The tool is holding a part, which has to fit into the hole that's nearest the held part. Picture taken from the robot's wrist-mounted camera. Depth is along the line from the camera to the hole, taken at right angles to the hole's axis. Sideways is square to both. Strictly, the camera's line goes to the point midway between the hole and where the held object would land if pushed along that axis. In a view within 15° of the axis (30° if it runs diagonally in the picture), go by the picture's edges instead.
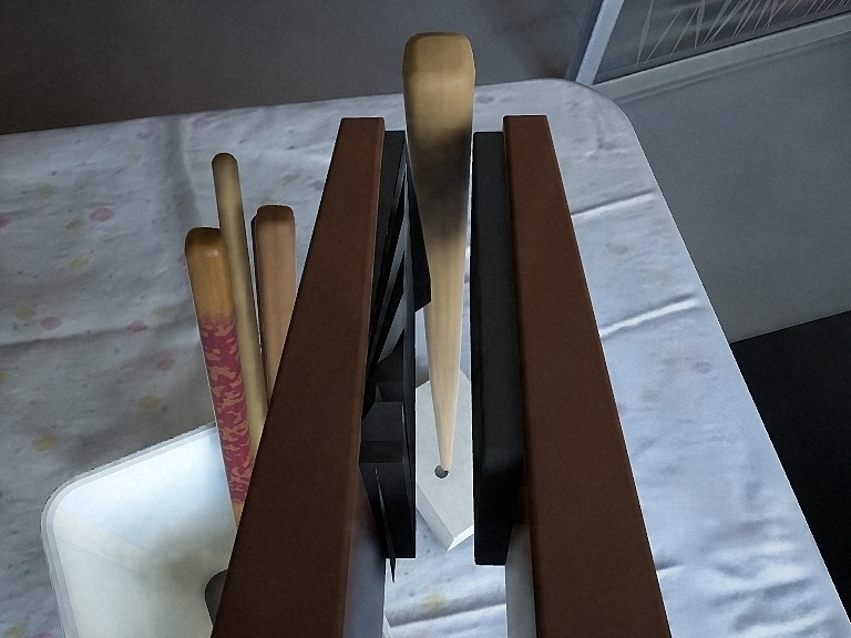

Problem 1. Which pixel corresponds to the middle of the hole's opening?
(441, 471)
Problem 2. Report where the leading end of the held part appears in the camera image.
(446, 465)
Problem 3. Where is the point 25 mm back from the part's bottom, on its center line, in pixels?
(445, 455)
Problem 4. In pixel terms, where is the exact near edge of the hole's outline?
(439, 477)
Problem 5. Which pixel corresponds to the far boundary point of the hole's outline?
(443, 465)
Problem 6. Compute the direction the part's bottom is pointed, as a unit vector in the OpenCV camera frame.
[0.03, 0.35, 0.94]
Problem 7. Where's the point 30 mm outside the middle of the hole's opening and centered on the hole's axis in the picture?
(448, 452)
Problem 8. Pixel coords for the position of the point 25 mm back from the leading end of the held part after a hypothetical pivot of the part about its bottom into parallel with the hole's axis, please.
(452, 448)
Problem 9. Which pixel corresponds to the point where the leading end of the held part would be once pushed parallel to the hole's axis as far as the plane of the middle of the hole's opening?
(442, 475)
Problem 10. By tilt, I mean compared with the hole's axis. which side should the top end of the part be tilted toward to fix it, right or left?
right
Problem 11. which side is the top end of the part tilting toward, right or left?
left
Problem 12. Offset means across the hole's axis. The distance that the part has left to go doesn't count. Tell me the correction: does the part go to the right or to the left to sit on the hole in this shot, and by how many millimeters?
To the left, 1.0 millimeters
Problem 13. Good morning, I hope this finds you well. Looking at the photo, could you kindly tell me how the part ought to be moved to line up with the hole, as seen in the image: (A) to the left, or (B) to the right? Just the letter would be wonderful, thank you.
A
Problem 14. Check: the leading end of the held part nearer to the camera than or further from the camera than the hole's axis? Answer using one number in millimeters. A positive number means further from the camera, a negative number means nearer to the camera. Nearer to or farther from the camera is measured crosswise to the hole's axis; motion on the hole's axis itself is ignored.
-1.3
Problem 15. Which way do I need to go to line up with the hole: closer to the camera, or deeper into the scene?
Deeper into the scene.
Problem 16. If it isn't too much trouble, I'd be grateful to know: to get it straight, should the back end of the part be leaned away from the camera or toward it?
Away
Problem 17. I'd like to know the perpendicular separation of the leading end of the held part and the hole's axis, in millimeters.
1.7
